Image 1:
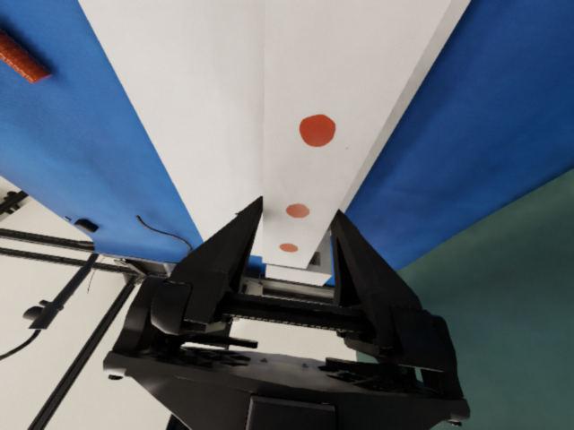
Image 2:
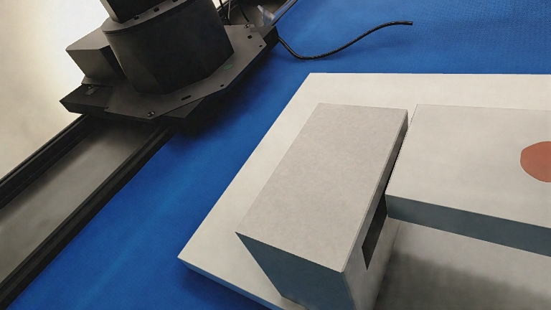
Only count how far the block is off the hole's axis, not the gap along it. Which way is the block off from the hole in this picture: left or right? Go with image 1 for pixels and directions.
left
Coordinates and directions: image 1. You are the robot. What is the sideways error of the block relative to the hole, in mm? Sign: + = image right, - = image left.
-15.5 mm
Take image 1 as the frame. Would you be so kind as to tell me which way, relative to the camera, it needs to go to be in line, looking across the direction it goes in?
Away from the camera
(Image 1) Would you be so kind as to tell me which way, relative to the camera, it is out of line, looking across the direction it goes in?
Toward the camera
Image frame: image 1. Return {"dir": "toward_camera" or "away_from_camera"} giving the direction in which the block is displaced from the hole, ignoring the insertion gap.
{"dir": "toward_camera"}
